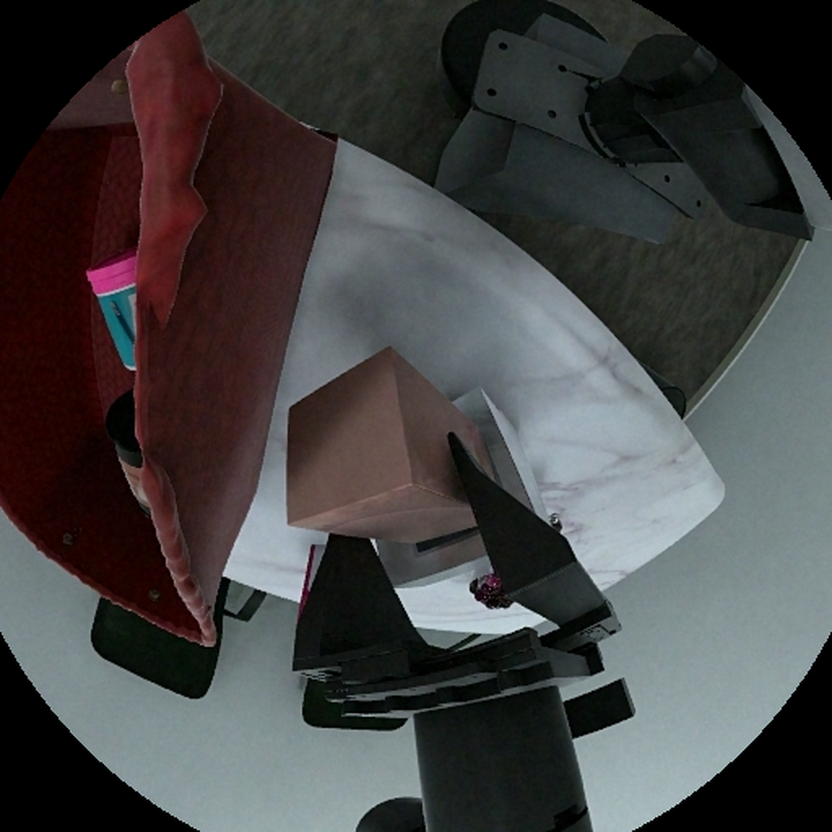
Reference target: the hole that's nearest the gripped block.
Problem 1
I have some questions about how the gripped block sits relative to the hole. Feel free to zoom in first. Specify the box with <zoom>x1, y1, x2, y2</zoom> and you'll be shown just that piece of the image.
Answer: <zoom>270, 350, 560, 640</zoom>
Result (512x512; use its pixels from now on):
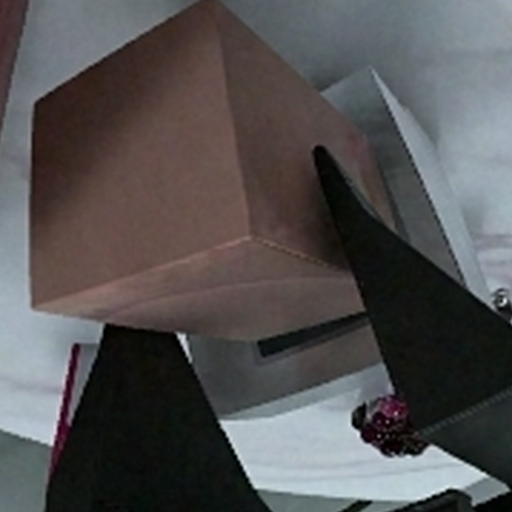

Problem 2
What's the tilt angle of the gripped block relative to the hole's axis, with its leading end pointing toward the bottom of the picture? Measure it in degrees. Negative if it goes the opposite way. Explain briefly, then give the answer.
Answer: Leading end at (313, 243)
50 mm back along its center line: (235, 210)
If it were straight, that would be at (233, 204)
The difference has a component of 4.0 px toward the bottom of the picture
At about 3.58 px/mm, that's 4.0 / 3.58 = 1.1 mm
Its tail end leans asin(1.1 / 50) = 1° that way, so its leading end points toward the top of the picture
Answer: -1

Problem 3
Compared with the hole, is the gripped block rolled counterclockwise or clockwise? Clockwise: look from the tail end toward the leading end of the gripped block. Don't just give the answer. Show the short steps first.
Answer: Across its leading end, its midline runs from (297, 172) to (329, 321)
Matched to the hole, that would run from (290, 175) to (338, 318)
So it's rolled about 6° clockwise
Answer: Clockwise

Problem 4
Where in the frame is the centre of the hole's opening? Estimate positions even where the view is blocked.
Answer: (313, 253)

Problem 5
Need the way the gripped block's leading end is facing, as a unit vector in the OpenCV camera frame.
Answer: [0.51, 0.37, 0.77]

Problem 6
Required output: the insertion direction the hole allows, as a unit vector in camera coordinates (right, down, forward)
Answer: [0.52, 0.40, 0.75]

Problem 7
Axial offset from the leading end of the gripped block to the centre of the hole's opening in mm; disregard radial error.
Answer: 2.5 mm

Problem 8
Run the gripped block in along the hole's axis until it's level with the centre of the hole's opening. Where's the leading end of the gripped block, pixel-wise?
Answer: (316, 245)

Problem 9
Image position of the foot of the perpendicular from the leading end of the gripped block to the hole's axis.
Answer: (310, 251)
